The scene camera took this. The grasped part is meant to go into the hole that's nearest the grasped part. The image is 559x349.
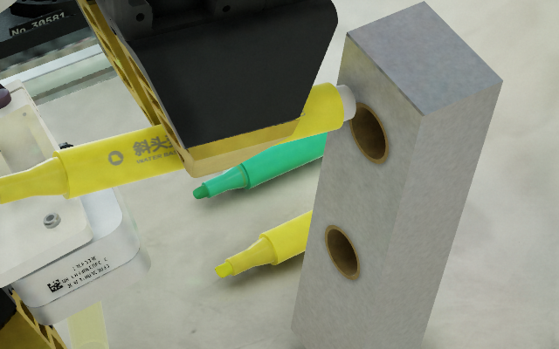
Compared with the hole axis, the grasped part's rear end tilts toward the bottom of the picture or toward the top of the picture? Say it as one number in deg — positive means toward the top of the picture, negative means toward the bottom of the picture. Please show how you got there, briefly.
Leading end at (348, 101)
50 mm back along its center line: (206, 137)
If it were straight, that would be at (217, 157)
The difference has a component of 22.8 px toward the top of the picture
At about 3.24 px/mm, that's 22.8 / 3.24 = 7.0 mm
Its rear end leans asin(7.0 / 50) = 8° that way, so its leading end points toward the bottom of the picture
Final answer: 8

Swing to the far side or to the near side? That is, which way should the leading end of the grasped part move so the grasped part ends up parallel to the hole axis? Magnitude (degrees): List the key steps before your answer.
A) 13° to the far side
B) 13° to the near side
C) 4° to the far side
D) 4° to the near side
If it were straight, the grasped part would be seen about 61° from end-on
It's seen about 65° from end-on
Its rear end leans 65 - 61 = 4° to the far side, so its leading end points to the near side
Final answer: C

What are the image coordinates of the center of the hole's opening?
(368, 133)

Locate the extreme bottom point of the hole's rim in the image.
(379, 159)

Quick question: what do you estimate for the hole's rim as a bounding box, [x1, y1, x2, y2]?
[351, 107, 385, 159]

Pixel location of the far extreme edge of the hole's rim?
(355, 138)

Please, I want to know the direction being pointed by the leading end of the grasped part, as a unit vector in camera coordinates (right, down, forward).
[0.89, -0.24, 0.38]

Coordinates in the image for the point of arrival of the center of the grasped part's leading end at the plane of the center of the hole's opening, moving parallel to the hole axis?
(353, 99)
